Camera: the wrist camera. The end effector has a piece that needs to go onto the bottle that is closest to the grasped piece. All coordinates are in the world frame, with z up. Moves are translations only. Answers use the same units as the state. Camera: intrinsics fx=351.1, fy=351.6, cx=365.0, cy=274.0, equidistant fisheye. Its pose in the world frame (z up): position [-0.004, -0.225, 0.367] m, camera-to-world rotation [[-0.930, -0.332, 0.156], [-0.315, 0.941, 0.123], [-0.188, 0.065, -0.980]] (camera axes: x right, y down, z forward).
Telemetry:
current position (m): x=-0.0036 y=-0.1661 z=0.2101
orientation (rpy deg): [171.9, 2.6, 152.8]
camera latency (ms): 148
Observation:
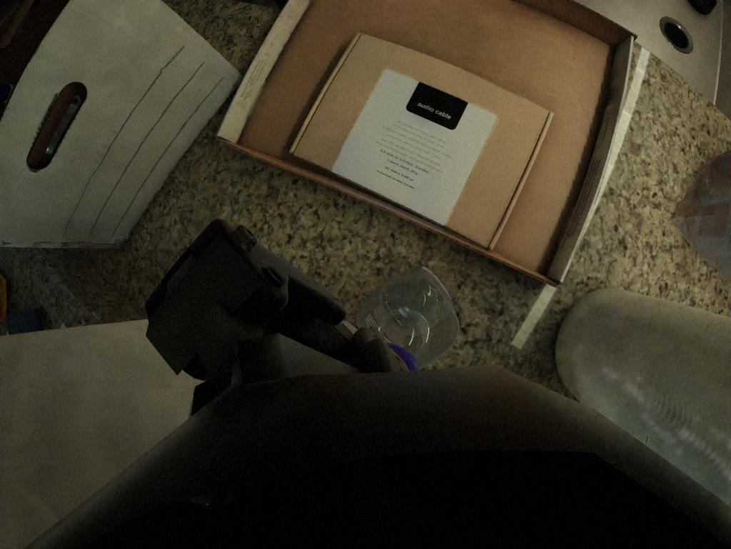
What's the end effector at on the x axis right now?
-0.0036 m
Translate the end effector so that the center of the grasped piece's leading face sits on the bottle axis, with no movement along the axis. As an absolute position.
x=-0.0043 y=-0.1697 z=0.2101
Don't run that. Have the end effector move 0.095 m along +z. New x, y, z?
x=-0.0036 y=-0.1661 z=0.3051
